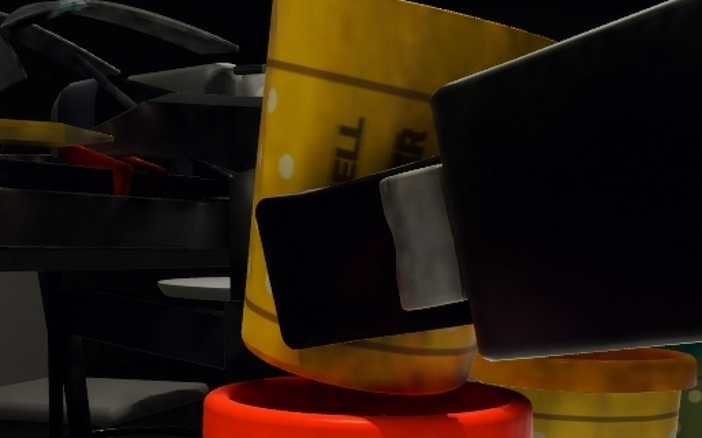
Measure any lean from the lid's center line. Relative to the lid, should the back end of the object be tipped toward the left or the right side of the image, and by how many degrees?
Toward the left side, 11 degrees
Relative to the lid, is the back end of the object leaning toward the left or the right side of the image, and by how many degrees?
Toward the right side, 11 degrees
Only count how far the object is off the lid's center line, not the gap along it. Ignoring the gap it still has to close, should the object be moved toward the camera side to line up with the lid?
Yes
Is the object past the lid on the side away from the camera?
Yes
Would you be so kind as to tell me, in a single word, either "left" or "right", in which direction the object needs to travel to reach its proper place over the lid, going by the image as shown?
right
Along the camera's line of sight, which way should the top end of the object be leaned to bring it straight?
Away from the camera
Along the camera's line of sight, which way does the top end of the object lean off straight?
Toward the camera
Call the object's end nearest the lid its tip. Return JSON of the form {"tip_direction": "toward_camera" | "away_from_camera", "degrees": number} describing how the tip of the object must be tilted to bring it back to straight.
{"tip_direction": "toward_camera", "degrees": 8}
